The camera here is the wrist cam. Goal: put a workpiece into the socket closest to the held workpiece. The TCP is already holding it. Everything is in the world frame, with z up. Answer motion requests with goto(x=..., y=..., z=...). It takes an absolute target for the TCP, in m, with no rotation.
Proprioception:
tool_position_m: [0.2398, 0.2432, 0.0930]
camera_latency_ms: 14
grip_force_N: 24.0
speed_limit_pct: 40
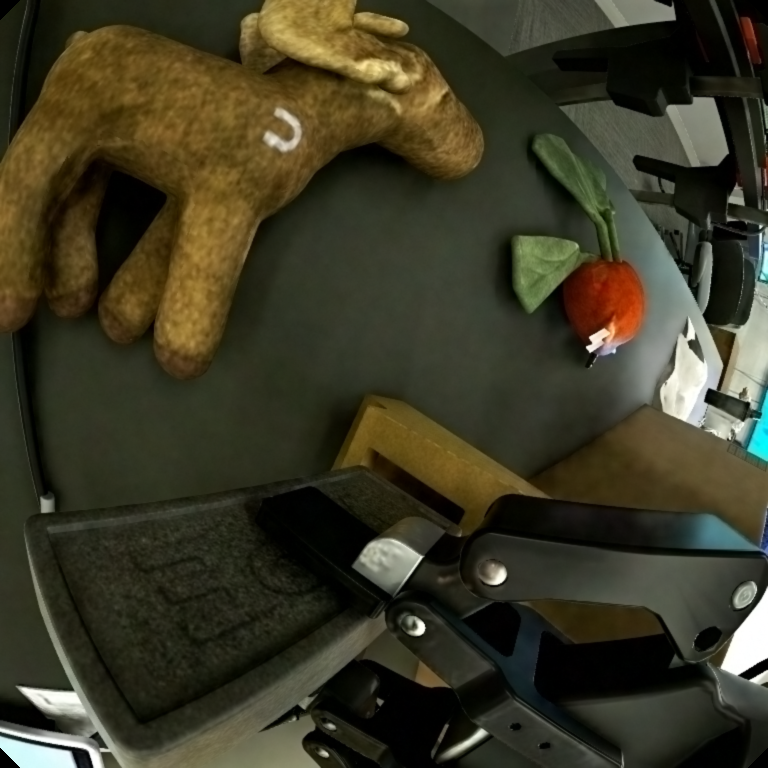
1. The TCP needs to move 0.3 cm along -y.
goto(x=0.2398, y=0.2402, z=0.0930)

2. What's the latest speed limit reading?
40%
